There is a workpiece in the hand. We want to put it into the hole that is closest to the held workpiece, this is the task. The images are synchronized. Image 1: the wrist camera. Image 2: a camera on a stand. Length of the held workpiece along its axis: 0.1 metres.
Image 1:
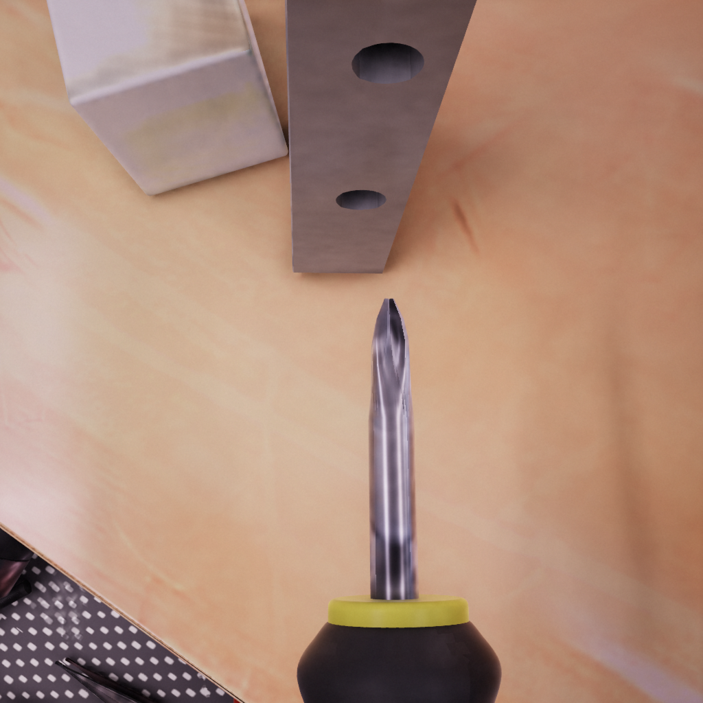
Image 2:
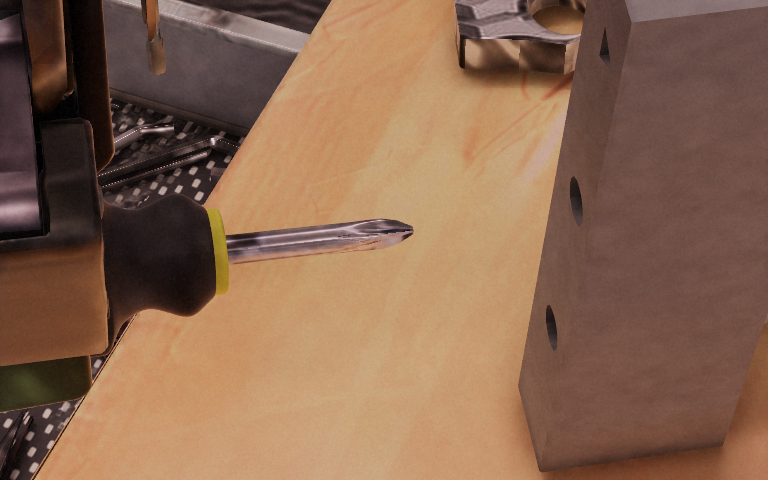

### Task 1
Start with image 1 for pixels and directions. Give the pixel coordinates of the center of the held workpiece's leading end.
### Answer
(388, 299)
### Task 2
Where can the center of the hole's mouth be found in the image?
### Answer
(387, 64)
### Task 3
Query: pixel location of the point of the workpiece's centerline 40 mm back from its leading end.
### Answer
(394, 622)
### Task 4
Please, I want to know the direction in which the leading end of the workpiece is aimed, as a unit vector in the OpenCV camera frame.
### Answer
[-0.01, -0.97, 0.24]
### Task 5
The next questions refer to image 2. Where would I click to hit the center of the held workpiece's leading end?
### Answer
(413, 230)
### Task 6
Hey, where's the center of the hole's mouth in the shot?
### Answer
(576, 201)
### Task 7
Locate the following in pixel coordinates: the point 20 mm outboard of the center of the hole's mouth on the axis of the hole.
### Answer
(476, 214)
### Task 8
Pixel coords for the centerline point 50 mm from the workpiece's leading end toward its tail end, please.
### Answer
(156, 257)
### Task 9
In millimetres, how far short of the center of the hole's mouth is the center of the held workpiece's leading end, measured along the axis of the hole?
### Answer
32.3 mm
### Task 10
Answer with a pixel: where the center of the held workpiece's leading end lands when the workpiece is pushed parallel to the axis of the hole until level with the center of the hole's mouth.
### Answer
(574, 209)
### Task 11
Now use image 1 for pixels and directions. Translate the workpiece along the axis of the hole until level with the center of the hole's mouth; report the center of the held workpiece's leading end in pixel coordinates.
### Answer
(384, 75)
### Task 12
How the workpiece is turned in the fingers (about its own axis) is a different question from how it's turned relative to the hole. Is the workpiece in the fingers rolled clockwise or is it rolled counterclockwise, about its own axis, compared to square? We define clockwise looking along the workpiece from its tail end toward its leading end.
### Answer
Clockwise
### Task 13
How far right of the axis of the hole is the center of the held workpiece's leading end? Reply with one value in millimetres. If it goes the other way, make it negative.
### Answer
-0.4
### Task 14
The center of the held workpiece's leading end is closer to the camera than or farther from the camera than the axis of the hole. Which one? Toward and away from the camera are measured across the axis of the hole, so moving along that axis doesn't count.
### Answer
Farther
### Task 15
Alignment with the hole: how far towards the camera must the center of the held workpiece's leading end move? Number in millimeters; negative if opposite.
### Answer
2.7
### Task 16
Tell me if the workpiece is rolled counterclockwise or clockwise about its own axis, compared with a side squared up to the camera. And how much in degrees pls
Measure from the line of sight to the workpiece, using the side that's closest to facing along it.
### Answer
Clockwise, 6°
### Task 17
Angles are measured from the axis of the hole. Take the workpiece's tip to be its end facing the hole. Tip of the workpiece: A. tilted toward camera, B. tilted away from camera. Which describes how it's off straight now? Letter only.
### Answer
B
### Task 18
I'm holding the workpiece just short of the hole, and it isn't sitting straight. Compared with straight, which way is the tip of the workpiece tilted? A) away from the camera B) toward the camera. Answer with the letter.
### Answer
A
